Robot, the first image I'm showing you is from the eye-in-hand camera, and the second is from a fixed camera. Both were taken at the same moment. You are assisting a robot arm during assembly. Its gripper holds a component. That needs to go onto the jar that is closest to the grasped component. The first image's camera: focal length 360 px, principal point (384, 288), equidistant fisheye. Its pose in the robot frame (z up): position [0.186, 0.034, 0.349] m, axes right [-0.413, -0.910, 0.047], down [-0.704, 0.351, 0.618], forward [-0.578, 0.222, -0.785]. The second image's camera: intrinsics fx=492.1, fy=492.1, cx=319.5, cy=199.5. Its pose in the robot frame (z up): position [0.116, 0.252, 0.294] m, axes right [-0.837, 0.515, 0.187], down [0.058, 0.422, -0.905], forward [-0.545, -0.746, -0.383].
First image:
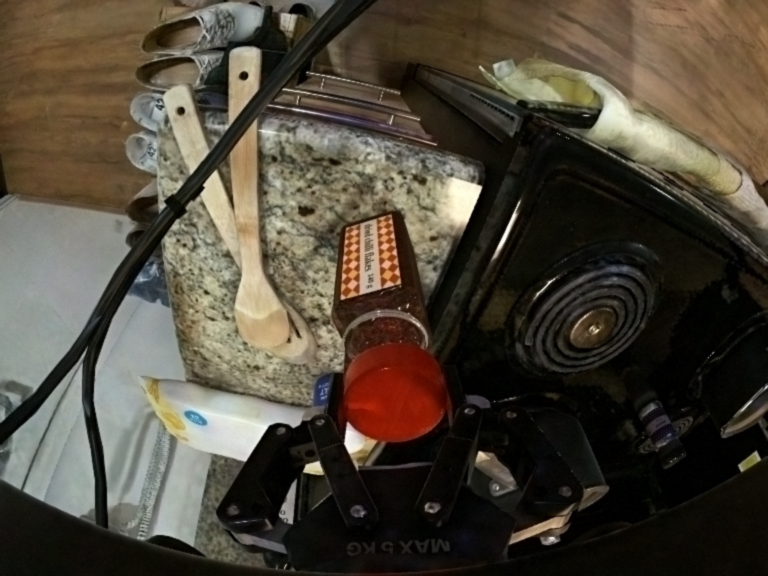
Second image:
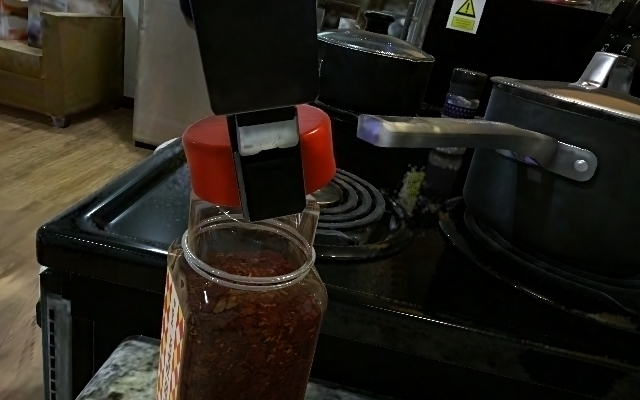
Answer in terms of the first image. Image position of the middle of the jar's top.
(386, 370)

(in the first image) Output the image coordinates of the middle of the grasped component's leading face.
(393, 383)

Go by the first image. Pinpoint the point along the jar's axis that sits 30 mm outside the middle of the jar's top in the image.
(389, 413)

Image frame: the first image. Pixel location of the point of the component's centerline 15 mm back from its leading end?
(394, 400)

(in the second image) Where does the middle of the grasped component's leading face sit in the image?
(264, 176)

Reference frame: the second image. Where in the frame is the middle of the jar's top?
(256, 198)

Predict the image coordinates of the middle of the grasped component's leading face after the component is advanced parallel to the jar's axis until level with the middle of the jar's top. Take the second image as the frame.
(261, 195)

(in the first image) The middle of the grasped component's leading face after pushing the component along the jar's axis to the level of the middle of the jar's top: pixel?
(392, 372)

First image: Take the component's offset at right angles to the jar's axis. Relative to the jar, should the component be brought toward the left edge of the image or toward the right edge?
It should be brought toward the left edge.

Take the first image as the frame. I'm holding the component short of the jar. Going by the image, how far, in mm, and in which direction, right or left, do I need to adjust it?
3.4 mm, left

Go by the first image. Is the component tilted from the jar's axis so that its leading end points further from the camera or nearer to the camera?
further

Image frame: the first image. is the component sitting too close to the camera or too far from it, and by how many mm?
too far from the camera, 2.1 mm

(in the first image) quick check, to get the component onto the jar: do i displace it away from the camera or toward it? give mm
toward the camera, 2.1 mm

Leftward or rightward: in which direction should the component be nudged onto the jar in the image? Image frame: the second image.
Leftward

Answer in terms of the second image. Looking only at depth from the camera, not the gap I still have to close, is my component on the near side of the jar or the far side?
It's on the far side.
